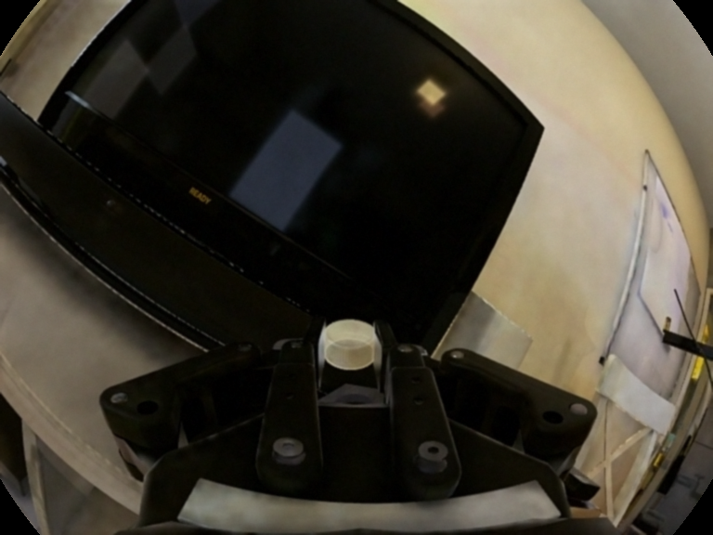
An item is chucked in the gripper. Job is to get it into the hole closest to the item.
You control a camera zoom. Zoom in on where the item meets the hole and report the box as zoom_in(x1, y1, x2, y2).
zoom_in(280, 300, 440, 460)
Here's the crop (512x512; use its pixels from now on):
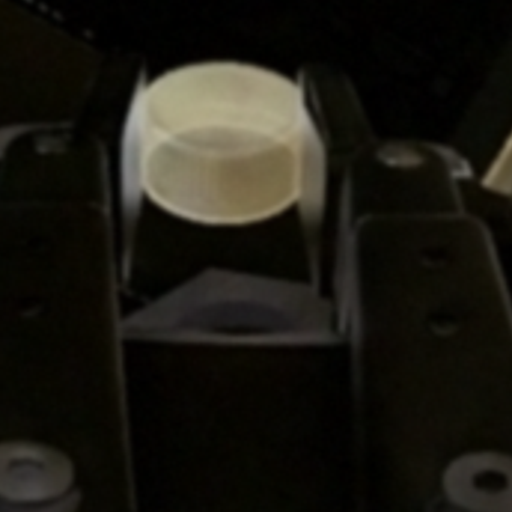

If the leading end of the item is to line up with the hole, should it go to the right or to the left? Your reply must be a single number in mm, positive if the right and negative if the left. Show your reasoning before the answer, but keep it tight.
Leading end at [222, 170], hole at [234, 349]
Gap along the axis ≈ 49.6 mm
Pushed straight in, it lands at [239, 374]
Its miss has a component of 3.0 px to the right
Scale that way ≈ 5.2 px/mm
Offset = 3.0 / 5.2 = 0.6 mm
Final answer: -0.6

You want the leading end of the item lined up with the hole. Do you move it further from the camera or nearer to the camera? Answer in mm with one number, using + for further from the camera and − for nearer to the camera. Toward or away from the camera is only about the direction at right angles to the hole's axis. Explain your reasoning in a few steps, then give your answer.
Leading end at [222, 170], hole at [234, 349]
Gap along the axis ≈ 49.6 mm
Pushed straight in, it lands at [239, 374]
Its miss has a component of 25.5 px nearer to the camera
Scale that way ≈ 3.69 px/mm
Offset = 25.5 / 3.69 = 6.9 mm
Final answer: 6.9

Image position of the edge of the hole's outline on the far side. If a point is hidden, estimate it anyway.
[230, 300]

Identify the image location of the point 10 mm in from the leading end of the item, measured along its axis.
[224, 119]

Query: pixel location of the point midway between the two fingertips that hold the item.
[219, 119]

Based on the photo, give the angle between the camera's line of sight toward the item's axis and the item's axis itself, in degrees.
53

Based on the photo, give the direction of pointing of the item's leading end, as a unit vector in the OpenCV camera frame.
[-0.04, 0.94, 0.34]

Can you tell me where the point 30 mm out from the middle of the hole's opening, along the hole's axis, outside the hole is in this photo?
[224, 236]
